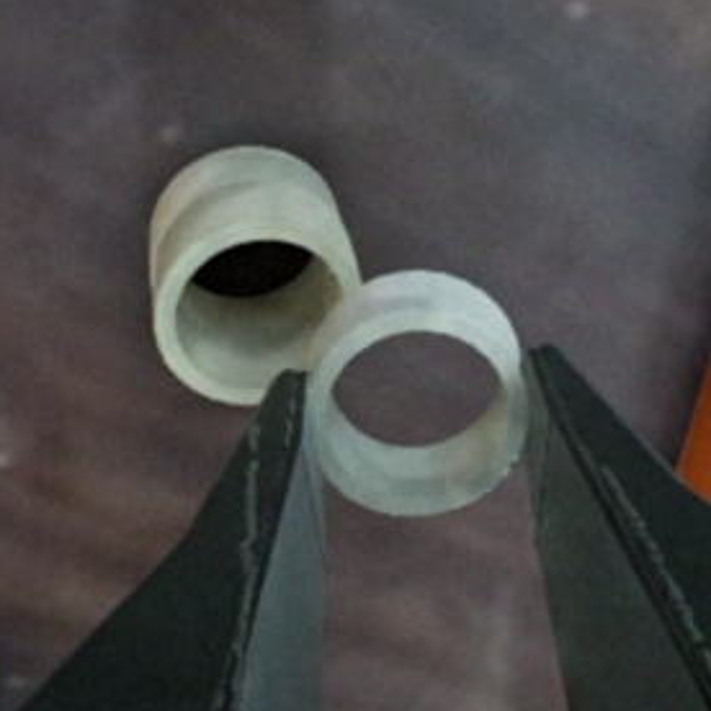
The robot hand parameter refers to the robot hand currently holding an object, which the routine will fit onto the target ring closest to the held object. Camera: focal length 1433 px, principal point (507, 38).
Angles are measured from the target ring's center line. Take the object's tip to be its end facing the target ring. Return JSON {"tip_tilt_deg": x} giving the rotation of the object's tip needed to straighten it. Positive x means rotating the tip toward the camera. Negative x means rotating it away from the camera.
{"tip_tilt_deg": 7}
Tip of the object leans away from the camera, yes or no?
Yes
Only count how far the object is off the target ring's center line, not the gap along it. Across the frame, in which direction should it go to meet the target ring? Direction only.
left
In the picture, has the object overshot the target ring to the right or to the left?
It has overshot to the right.
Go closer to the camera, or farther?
Closer.
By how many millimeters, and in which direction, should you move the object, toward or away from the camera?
6.4 mm toward the camera
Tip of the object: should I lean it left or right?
Left.
